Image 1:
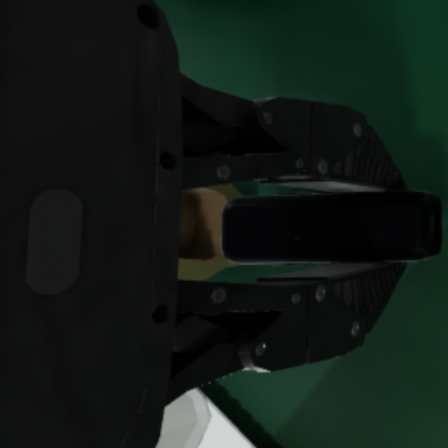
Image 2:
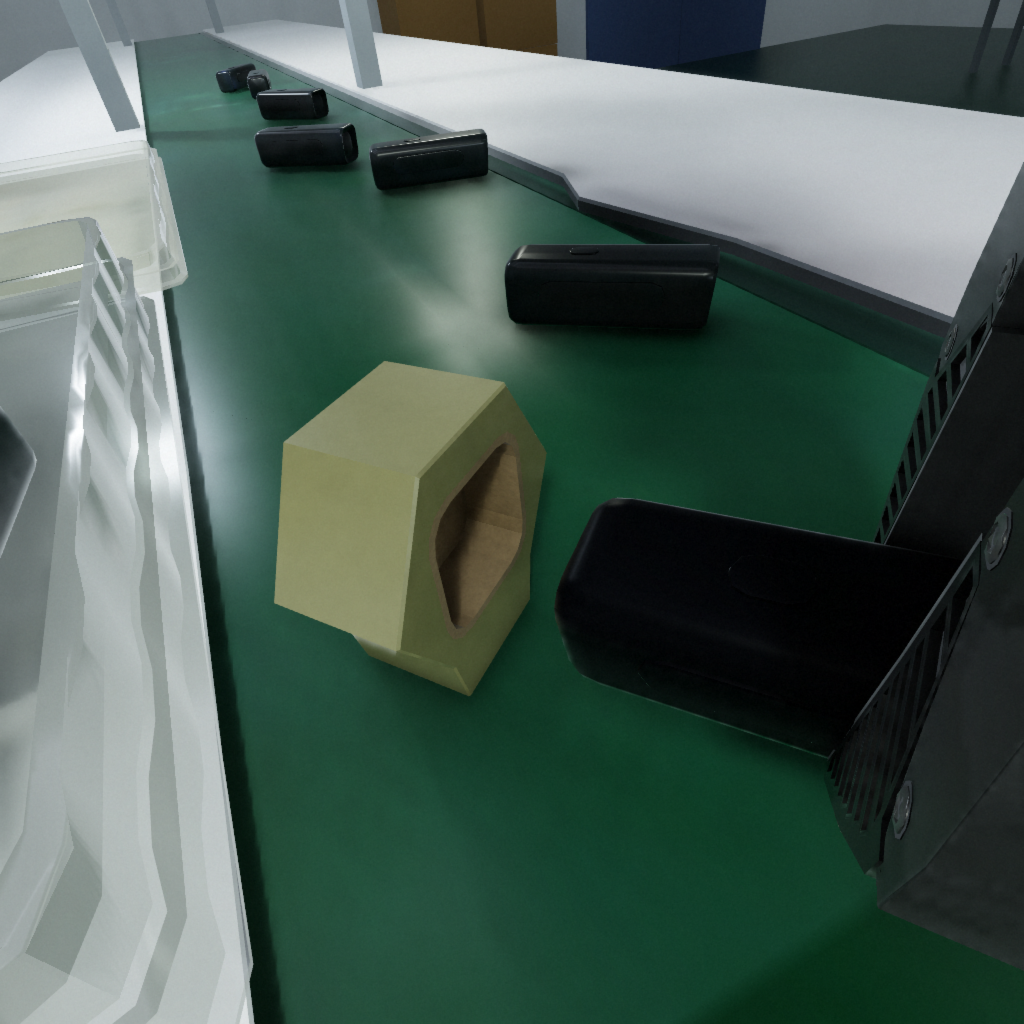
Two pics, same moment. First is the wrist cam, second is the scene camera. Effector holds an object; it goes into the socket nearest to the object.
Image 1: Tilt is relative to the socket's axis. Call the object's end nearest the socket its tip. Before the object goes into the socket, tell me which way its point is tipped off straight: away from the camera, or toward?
Away
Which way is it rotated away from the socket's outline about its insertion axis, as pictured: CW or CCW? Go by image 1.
CCW
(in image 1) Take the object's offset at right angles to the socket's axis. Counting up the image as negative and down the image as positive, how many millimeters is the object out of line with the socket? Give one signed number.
+4 mm
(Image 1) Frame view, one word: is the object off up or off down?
down
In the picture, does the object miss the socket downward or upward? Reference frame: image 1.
It misses downward in the picture.
